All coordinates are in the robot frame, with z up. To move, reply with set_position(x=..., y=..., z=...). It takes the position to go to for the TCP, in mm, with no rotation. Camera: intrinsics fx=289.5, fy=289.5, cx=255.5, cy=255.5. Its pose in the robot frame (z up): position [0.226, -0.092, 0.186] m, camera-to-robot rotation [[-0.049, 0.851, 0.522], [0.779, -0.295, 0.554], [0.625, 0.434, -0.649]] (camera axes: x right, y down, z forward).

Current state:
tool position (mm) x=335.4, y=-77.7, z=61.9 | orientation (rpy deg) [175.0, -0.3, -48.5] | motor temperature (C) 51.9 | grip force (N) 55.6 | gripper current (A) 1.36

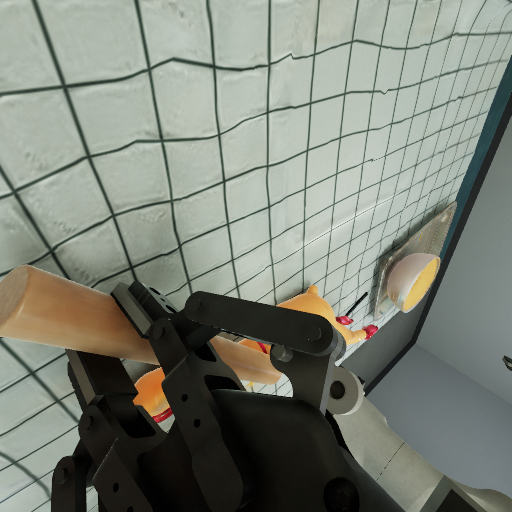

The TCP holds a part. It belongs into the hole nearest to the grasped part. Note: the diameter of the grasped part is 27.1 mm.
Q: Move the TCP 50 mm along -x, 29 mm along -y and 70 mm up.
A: set_position(x=285.4, y=-106.7, z=131.9)
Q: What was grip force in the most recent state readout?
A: 55.6 N
